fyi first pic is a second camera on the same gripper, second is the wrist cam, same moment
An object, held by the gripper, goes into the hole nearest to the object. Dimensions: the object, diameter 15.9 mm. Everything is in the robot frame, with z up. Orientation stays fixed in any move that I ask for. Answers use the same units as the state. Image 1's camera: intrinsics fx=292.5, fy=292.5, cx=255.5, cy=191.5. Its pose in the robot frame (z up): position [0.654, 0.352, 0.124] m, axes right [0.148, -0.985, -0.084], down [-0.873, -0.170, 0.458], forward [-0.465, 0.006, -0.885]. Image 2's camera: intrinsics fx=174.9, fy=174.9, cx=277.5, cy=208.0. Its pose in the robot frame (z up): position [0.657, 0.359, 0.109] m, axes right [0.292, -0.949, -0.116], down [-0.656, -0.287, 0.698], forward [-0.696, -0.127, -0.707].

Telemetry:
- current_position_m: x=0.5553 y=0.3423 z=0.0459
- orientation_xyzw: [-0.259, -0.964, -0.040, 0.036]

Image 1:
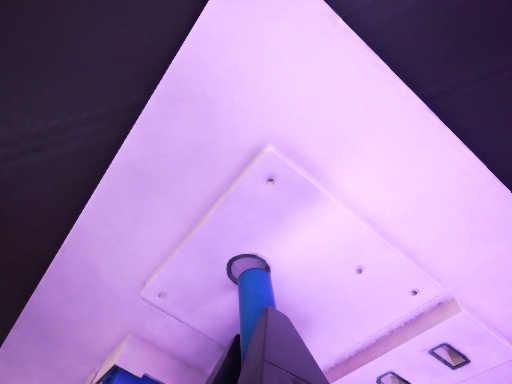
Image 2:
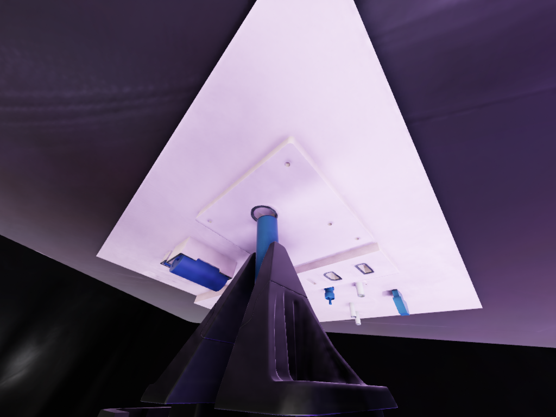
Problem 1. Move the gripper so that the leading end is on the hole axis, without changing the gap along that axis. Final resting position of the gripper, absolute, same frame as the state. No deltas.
x=0.5548 y=0.3457 z=0.0459
